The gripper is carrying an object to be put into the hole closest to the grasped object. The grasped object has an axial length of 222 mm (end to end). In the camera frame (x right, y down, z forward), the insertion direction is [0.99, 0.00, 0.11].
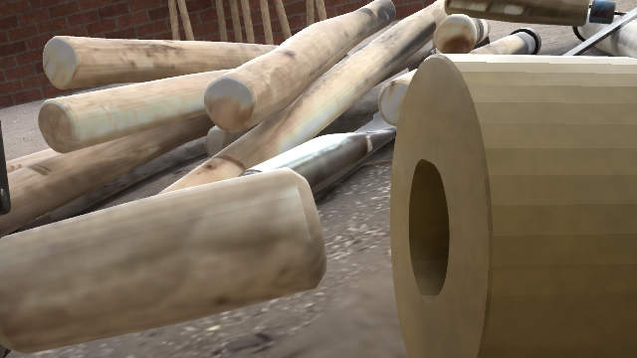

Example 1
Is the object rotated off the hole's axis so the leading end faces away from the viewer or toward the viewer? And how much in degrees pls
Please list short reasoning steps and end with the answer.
If it were straight, the object would be seen about 84° from end-on
It's seen about 81° from end-on
Its rear end leans 84 - 81 = 3° toward the viewer, so its leading end points away from the viewer
Answer: 3 degrees away
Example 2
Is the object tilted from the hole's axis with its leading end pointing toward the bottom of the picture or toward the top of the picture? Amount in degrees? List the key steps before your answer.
Leading end at [316, 221]
50 mm back along its center line: [150, 264]
If it were straight, that would be at [147, 223]
The difference has a component of 40.3 px toward the bottom of the picture
At about 3.44 px/mm, that's 40.3 / 3.44 = 11.7 mm
Its rear end leans asin(11.7 / 50) = 14° that way, so its leading end points toward the top of the picture
Answer: 14 degrees up
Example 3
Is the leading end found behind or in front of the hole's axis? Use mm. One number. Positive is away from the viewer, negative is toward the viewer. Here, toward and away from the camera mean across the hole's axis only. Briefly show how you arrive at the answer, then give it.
Leading end at [316, 221], hole at [426, 229]
Gap along the axis ≈ 28.4 mm
Pushed straight in, it lands at [408, 220]
Its miss has a component of 18.0 px away from the viewer
Scale that way ≈ 0.88 px/mm
Offset = 18.0 / 0.88 = 20.5 mm
Answer: 20.5
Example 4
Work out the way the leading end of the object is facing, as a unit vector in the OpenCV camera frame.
[0.96, -0.23, 0.18]
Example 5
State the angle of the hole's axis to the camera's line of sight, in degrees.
74
